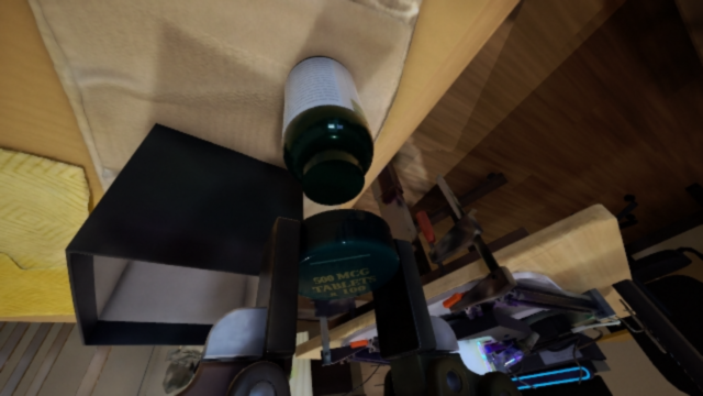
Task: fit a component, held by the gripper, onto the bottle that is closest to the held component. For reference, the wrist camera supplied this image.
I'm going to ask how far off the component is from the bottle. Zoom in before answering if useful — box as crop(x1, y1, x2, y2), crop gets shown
crop(250, 100, 470, 320)
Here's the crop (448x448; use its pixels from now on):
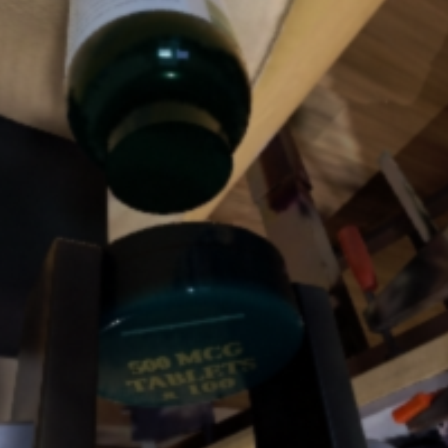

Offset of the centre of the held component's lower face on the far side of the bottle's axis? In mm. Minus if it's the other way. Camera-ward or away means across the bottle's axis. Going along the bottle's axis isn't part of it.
-3.5

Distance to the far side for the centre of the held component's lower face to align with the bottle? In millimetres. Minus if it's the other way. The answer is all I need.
+3.5

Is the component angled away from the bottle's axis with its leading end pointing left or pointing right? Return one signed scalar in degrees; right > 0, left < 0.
0

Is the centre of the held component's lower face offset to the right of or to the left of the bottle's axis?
left
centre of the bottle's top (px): (169, 172)
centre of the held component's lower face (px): (180, 290)
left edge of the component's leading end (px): (72, 306)
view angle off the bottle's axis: 44°
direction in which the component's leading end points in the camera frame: [-0.14, -0.72, 0.68]
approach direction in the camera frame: [-0.14, -0.73, 0.67]
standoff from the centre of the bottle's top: 35.0 mm
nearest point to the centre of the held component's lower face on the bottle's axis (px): (187, 299)
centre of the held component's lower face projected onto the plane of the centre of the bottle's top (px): (164, 161)
